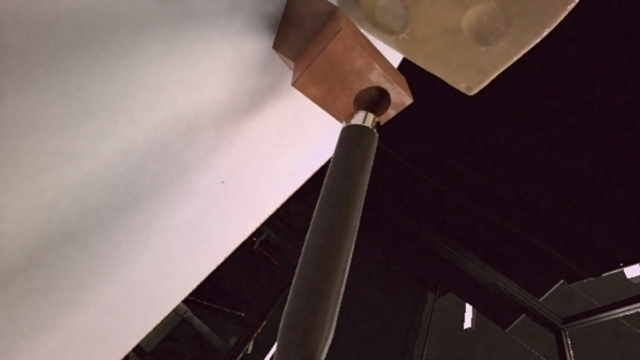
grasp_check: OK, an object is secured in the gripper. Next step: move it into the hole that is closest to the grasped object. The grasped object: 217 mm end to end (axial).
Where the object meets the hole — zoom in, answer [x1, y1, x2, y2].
[290, 30, 490, 230]
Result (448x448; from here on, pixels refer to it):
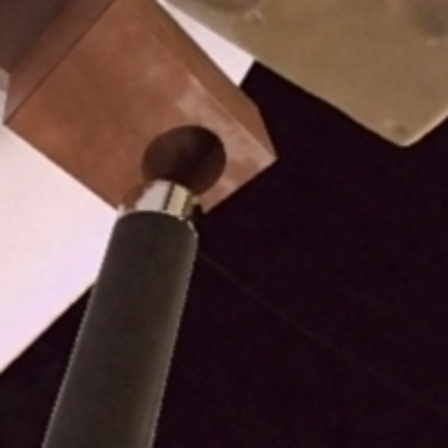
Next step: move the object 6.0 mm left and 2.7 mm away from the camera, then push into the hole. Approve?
Not yet. That move goes the wrong way. Swing the object's back end 18° right and 9° toward the camera, pivoting on its leading end. Shift the object 6.0 mm right and 2.7 mm away from the camera. Then push it straight in.
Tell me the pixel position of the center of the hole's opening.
[183, 165]
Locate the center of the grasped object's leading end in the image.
[163, 205]
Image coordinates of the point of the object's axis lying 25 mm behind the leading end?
[140, 299]
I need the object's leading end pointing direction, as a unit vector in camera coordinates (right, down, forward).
[0.26, -0.87, 0.42]
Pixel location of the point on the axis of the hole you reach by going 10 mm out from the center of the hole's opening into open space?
[188, 190]
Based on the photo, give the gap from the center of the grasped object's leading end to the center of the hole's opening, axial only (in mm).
16.8
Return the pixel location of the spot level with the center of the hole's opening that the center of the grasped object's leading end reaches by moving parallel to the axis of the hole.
[156, 162]
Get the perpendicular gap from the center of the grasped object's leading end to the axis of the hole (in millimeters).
6.6
